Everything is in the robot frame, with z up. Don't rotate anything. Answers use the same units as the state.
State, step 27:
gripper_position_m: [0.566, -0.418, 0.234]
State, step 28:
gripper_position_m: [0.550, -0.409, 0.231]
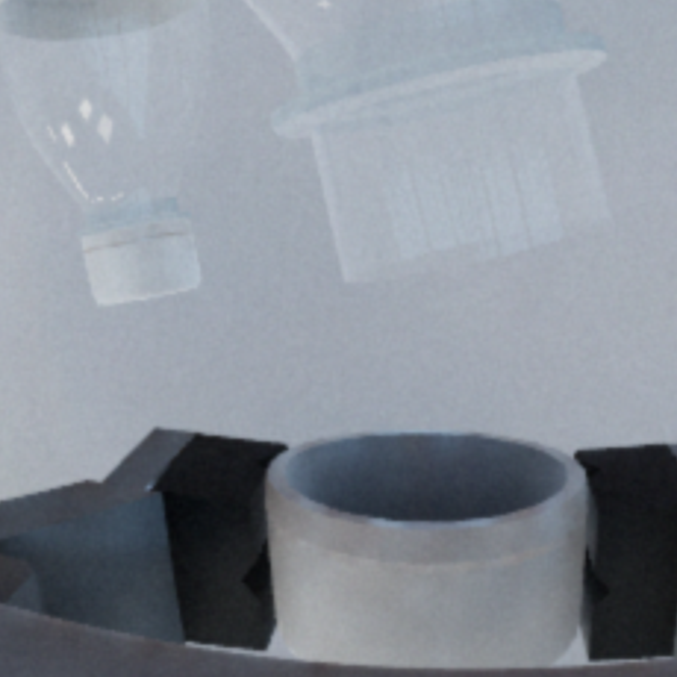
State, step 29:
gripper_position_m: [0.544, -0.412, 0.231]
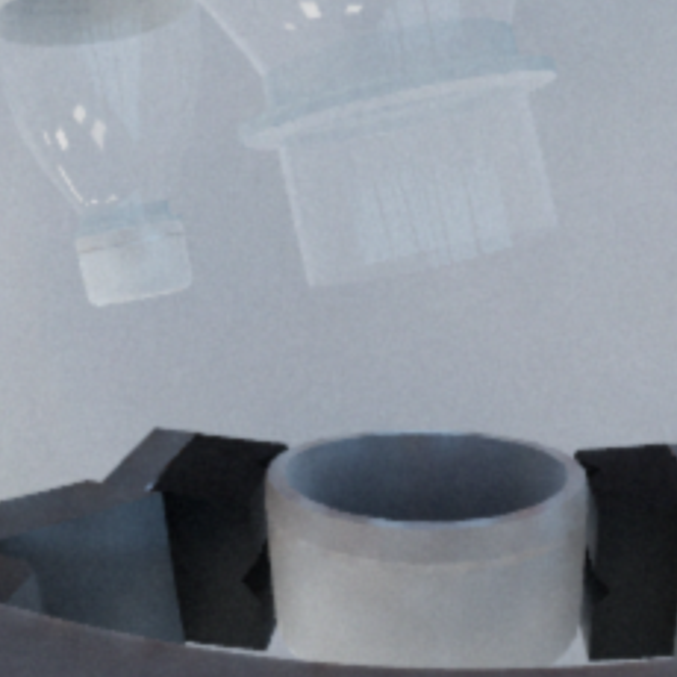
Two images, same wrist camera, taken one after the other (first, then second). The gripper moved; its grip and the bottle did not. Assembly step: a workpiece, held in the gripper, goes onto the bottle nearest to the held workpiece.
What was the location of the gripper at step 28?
[0.550, -0.409, 0.231]
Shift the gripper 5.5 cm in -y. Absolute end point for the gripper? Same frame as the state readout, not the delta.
[0.544, -0.467, 0.231]
